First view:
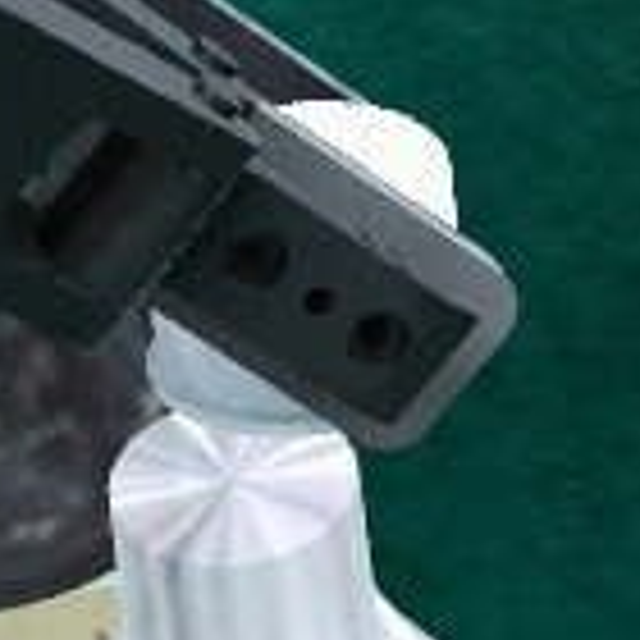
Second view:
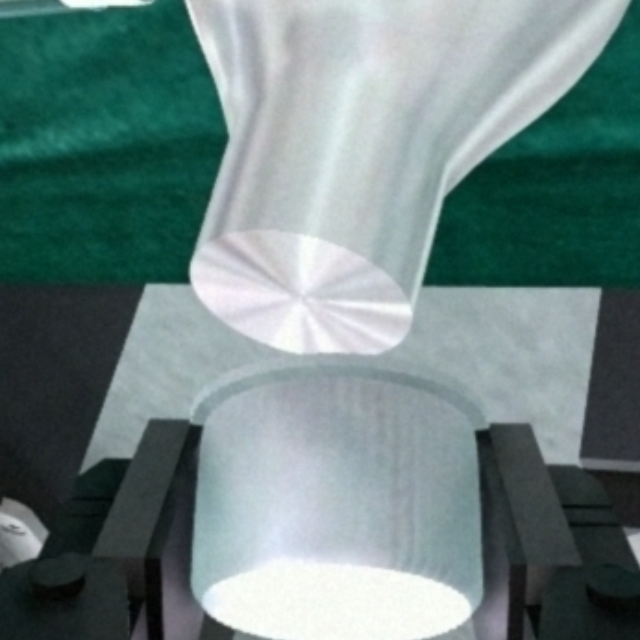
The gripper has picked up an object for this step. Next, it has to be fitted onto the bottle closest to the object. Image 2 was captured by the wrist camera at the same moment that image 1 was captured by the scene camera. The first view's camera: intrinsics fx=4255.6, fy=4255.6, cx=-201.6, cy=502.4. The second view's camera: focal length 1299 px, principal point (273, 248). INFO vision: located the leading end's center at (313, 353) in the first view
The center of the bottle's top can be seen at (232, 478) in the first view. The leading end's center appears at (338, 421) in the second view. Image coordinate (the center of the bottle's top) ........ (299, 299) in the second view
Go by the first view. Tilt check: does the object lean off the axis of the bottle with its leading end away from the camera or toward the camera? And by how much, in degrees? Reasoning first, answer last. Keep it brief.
Leading end at (313, 353)
10 mm back along its center line: (303, 269)
If it were straight, that would be at (307, 279)
The difference has a component of 12.3 px away from the camera
At about 6.12 px/mm, that's 12.3 / 6.12 = 2.0 mm
Its tail end leans asin(2.0 / 10) = 12° that way, so its leading end points toward the camera
=> toward, 12 degrees
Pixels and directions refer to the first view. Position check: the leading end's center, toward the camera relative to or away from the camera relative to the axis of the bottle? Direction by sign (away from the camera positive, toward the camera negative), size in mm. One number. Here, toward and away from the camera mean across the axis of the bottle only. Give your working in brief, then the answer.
The first view: leading end at (313, 353), bottle at (232, 478)
The second view: leading end at (338, 421), bottle at (299, 299)
Let g be the gap along the axis, d the offset away from the first view's camera, and s the offset to the right in the first view
s ≈ 9.6 mm
In the first view it looks 12.1 mm out along the axis: 0.75 g + 0.66 d - 0.01 s = 12.1
In the second view it looks 8.2 mm across the axis (right is positive): 1.0 d - 0.07 s = 8.2
Solving: g = 8.5 mm, d = 8.9 mm
=> 8.9
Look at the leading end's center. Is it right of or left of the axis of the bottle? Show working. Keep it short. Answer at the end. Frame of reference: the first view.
Leading end at (313, 353), bottle at (232, 478)
Gap along the axis ≈ 8.4 mm
Pushed straight on, it lands at (319, 414)
Its miss has a component of 92.1 px right
Scale that way ≈ 9.58 px/mm
Offset = 92.1 / 9.58 = 9.6 mm
=> right
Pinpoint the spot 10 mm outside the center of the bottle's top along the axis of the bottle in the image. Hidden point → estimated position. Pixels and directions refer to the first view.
(225, 406)
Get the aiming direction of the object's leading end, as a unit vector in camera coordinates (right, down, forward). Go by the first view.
[0.16, 0.86, 0.49]
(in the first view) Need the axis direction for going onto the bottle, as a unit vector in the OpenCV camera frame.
[0.15, 0.74, 0.66]
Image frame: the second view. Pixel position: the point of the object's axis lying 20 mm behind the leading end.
(335, 590)
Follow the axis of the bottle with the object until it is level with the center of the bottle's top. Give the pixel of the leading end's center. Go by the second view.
(354, 358)
